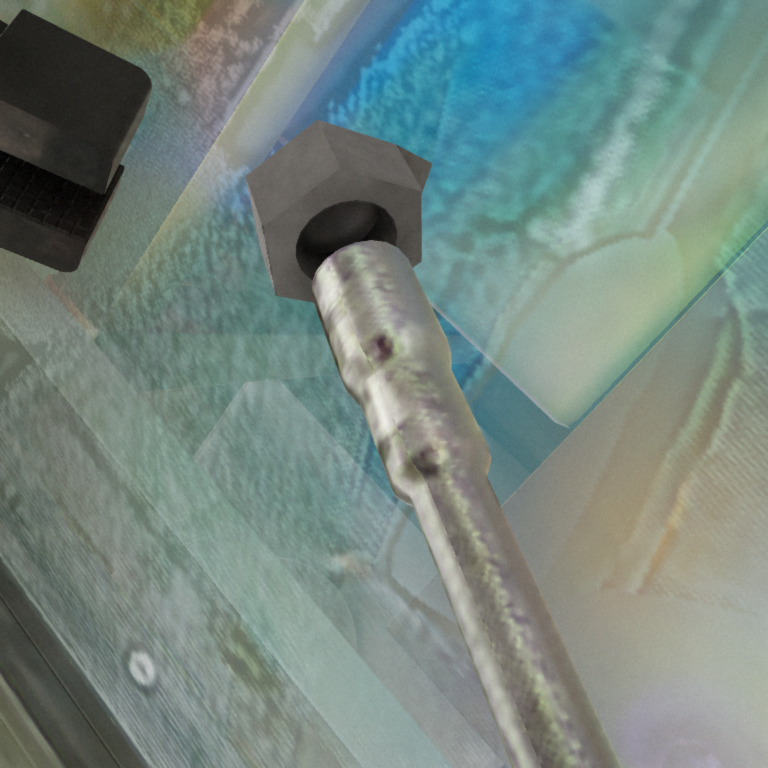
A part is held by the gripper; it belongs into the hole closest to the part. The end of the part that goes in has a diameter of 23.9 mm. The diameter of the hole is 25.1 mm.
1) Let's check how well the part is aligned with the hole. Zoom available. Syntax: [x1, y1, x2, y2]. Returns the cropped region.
[80, 20, 540, 480]
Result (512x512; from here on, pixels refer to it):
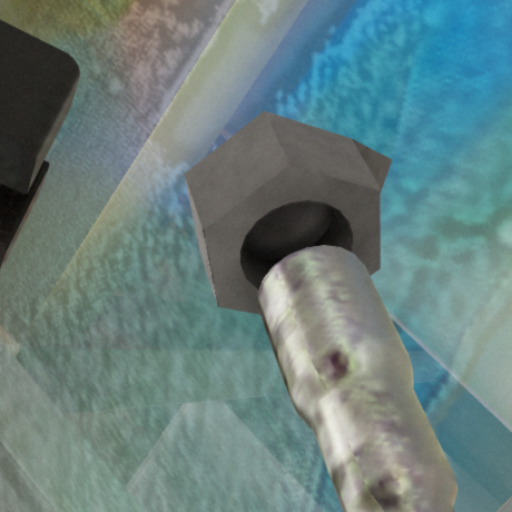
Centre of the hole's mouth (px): (297, 250)
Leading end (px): (312, 289)
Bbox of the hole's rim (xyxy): [240, 201, 352, 295]
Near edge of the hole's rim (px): (278, 206)
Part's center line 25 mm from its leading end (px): (347, 374)
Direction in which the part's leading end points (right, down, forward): [-0.29, -0.73, 0.62]
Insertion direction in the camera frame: [-0.30, -0.72, 0.63]
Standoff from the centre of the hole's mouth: 11.1 mm
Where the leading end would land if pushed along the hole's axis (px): (298, 257)
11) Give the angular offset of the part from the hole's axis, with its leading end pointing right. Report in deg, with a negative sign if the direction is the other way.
1
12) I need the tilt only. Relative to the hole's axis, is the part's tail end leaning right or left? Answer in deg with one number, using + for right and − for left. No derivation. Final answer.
-1
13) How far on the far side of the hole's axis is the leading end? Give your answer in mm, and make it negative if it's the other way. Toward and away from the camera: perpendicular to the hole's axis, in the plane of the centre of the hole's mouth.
1.8
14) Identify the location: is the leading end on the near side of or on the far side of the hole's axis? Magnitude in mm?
1.8 mm to the far side
